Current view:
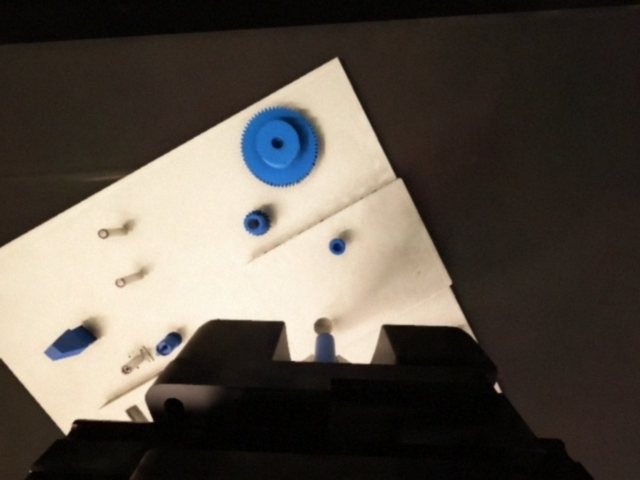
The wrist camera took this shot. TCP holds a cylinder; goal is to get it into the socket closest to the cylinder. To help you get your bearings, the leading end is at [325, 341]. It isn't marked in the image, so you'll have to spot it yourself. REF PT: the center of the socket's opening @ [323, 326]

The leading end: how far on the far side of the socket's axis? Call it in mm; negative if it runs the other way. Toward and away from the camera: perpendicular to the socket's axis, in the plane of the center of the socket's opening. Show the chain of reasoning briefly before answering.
Leading end at [325, 341], socket at [323, 326]
Gap along the axis ≈ 14.3 mm
Pushed straight in, it lands at [323, 332]
Its miss has a component of 5.2 px to the far side
Scale that way ≈ 1.07 px/mm
Offset = 5.2 / 1.07 = 4.9 mm
So: +4.9
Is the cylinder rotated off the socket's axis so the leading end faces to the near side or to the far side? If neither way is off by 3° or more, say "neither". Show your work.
If it were straight, the cylinder would be seen about 32° from end-on
It's seen about 32° from end-on
Its back end leans 32 - 32 = 0°
So: neither
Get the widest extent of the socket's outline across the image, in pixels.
20 px
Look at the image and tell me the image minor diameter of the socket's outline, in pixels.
18 px
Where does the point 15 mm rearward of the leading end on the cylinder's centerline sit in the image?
[325, 353]
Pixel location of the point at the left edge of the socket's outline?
[313, 328]
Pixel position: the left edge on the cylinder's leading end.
[315, 342]
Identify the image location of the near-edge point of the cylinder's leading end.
[323, 332]
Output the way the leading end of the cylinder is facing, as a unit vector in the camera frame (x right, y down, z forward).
[0.02, -0.11, 0.99]
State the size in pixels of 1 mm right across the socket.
1.1
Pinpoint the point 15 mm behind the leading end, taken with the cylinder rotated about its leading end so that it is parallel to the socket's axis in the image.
[326, 353]
